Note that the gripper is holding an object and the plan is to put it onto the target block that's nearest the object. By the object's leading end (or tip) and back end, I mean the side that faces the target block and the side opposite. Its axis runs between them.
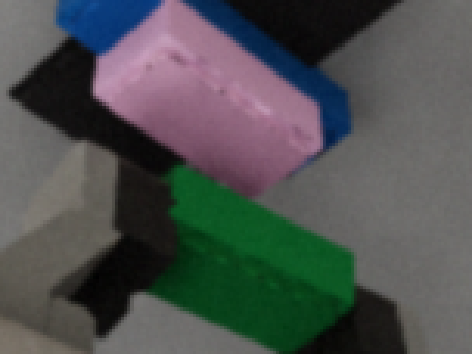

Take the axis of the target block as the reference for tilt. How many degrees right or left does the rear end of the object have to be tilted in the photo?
5.5° right.

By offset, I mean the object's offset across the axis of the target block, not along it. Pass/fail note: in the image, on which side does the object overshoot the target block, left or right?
Right

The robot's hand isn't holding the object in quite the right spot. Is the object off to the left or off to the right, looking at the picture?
It's off to the right.

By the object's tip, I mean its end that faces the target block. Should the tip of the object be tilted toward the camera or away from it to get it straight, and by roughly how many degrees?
Away from the camera, 2.4°

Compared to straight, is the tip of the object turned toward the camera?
Yes

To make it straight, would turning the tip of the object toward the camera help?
No

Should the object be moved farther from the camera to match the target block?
No

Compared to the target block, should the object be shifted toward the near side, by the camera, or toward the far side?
Toward the near side, 13.4 mm.

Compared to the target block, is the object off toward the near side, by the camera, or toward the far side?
Toward the far side, 13.4 mm.

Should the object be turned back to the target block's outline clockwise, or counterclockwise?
clockwise

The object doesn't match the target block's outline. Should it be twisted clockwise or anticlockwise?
clockwise

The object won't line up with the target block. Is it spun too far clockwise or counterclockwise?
It's spun 10.1° too far counterclockwise.
